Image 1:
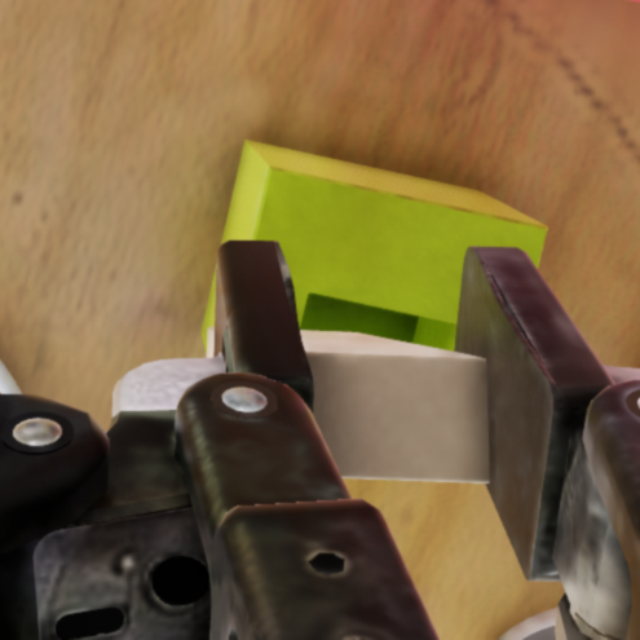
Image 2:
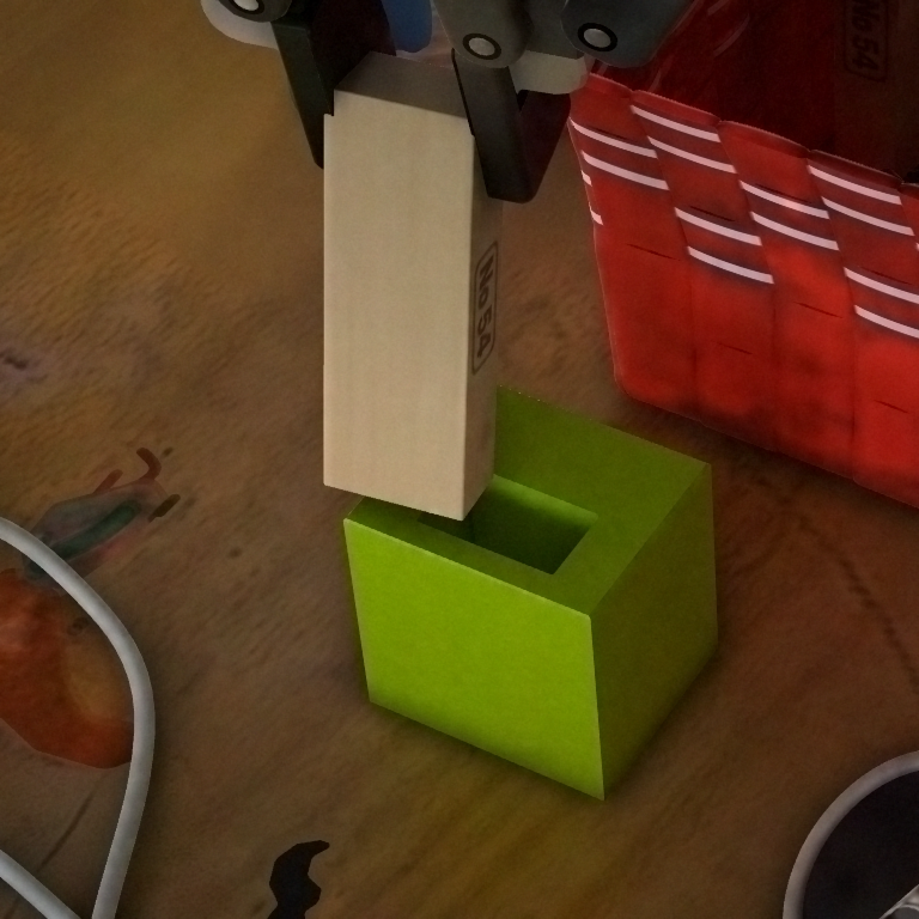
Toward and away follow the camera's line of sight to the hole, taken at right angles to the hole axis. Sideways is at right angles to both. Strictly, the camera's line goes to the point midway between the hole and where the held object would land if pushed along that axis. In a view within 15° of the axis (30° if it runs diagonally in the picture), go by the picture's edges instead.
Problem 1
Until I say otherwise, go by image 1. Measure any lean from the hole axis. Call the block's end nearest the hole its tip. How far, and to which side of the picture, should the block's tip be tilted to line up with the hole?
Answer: 7° to the right
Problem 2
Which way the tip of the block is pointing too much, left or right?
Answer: It points too much to the left.
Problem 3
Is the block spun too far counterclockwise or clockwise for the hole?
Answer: Counterclockwise
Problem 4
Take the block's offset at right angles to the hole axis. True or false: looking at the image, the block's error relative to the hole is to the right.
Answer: False
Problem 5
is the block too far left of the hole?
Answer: yes
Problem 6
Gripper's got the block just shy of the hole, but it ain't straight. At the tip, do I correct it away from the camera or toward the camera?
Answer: Toward
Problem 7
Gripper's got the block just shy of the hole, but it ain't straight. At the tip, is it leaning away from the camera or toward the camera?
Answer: Away
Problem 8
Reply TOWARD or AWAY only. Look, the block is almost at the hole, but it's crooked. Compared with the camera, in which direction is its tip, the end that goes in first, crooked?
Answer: AWAY
